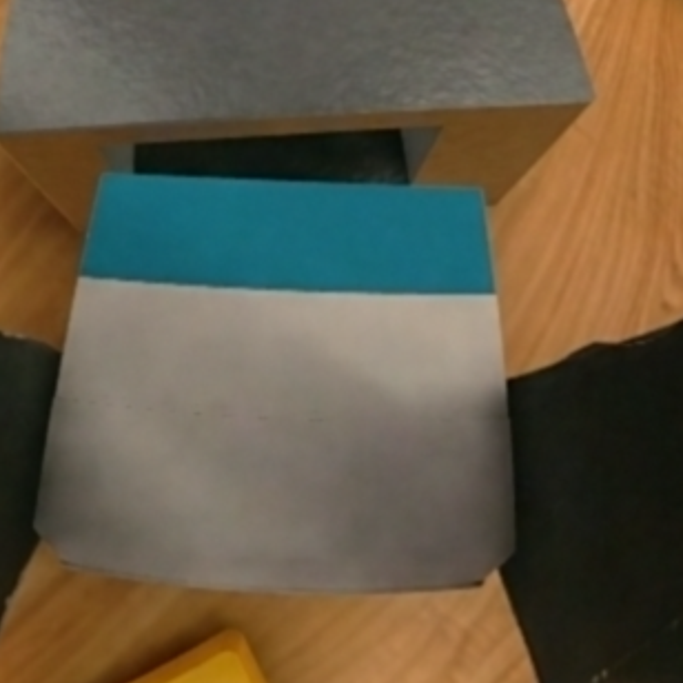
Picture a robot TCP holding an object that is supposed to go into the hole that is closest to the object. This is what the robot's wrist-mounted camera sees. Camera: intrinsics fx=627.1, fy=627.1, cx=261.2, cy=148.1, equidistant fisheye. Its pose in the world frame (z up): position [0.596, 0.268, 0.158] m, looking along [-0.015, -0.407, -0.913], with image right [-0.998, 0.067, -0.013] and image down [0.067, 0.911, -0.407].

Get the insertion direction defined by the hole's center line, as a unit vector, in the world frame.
[-0.01, -1.00, 0.00]
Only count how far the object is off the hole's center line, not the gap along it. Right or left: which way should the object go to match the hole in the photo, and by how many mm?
Left, 2.7 mm
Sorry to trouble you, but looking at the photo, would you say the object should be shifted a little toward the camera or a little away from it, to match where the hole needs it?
away
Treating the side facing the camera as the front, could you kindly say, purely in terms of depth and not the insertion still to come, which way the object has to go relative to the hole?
Toward the back
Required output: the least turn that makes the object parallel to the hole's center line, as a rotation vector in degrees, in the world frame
[-12, 0, 7]
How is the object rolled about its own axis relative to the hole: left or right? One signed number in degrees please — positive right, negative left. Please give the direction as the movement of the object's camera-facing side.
0
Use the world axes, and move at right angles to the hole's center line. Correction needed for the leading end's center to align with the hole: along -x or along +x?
+x
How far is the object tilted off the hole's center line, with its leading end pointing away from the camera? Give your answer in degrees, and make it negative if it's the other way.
12
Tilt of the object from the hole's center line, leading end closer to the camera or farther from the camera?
farther
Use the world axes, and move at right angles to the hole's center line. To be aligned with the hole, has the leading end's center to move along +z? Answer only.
no
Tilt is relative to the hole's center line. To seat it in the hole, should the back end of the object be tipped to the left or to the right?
right
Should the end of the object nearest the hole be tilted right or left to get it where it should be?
left
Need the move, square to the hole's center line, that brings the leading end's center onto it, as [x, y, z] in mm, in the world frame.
[2.2, 0.0, -10.5]
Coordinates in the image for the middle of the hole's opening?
(271, 169)
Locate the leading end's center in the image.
(289, 229)
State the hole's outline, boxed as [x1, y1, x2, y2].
[96, 125, 444, 204]
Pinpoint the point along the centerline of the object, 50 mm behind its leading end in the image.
(276, 510)
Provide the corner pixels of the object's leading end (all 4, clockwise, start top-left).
(101, 173), (482, 188), (440, 270), (135, 257)
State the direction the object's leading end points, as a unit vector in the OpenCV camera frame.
[0.06, -0.81, 0.59]
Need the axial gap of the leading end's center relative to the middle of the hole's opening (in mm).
16.2 mm
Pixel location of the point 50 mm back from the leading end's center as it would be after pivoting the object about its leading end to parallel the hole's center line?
(309, 507)
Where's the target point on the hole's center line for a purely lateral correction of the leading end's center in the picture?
(277, 244)
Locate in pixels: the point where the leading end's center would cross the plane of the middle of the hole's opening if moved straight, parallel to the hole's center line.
(283, 148)
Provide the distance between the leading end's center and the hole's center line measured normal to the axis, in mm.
10.7 mm
